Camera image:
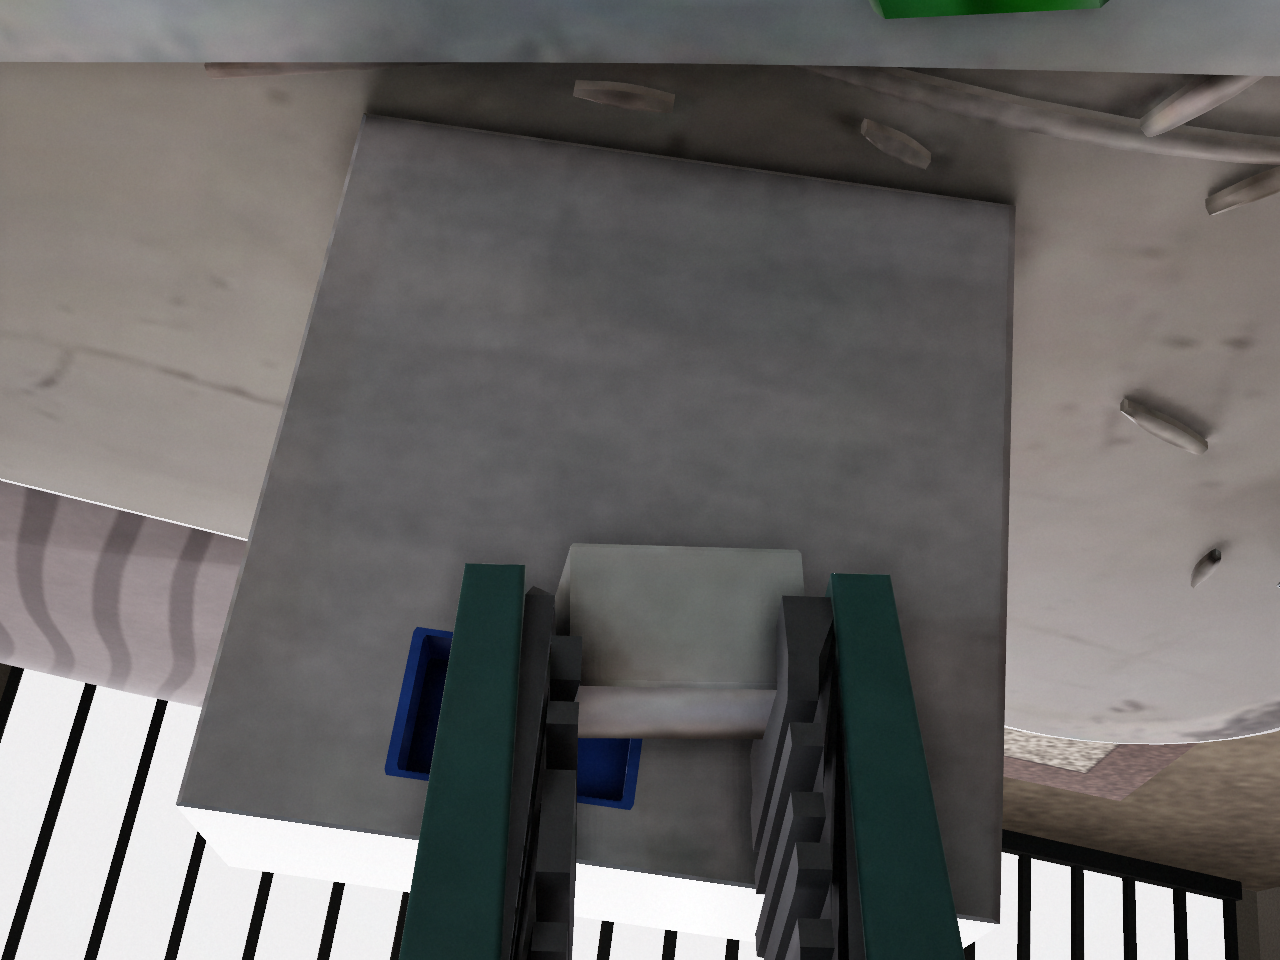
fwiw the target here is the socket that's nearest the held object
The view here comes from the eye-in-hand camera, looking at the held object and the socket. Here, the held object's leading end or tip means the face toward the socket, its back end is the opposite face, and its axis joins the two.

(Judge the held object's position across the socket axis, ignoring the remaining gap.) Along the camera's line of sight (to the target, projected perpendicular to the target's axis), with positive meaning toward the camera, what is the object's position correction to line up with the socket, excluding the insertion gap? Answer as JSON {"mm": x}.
{"mm": -2}
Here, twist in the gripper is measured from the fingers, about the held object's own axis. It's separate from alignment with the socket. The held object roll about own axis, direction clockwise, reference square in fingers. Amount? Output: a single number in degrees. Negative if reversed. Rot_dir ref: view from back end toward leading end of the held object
-2
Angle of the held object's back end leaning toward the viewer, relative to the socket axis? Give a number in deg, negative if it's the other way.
-4
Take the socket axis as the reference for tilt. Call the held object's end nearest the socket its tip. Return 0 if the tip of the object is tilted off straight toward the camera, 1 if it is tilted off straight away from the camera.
0
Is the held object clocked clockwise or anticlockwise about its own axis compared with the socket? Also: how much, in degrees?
8° anticlockwise
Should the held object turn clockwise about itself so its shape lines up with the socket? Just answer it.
yes
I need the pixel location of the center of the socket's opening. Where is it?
(521, 716)
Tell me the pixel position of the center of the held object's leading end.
(671, 671)
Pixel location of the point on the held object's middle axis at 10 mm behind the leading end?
(683, 614)
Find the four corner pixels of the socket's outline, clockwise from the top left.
(423, 634), (641, 665), (622, 801), (396, 769)
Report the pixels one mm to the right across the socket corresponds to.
11.3
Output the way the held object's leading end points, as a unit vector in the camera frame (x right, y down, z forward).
[-0.07, 0.50, 0.86]
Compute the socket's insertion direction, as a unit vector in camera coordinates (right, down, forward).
[-0.06, 0.44, 0.89]
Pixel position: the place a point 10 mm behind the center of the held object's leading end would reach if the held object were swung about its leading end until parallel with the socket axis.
(682, 624)
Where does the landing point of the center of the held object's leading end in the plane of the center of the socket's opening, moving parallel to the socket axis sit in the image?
(652, 749)
